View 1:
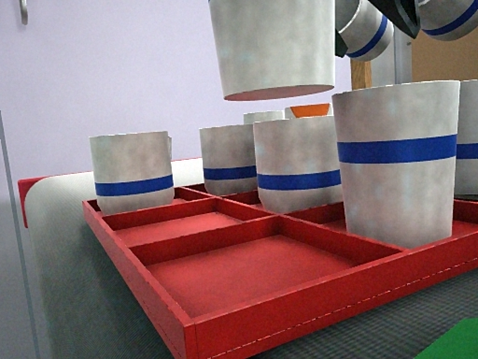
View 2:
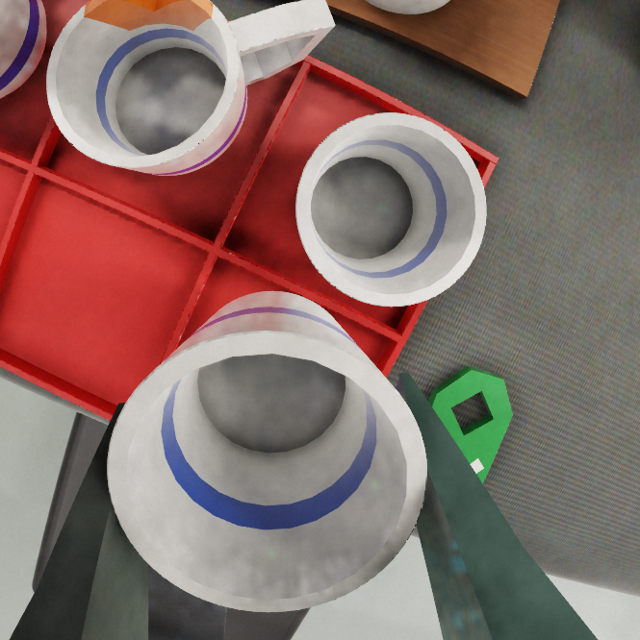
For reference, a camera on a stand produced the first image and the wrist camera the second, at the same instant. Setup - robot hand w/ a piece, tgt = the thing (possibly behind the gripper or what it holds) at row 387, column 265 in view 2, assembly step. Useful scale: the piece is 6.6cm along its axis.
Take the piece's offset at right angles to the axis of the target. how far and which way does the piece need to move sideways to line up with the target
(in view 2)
1.9 mm left
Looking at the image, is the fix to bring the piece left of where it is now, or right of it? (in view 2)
The fix is to bring it left.
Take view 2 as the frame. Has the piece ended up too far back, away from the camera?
No
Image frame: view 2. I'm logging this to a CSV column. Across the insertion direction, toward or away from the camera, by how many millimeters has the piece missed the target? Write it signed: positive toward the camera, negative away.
24.0
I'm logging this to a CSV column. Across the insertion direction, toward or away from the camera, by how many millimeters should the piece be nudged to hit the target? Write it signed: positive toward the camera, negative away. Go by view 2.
-24.0
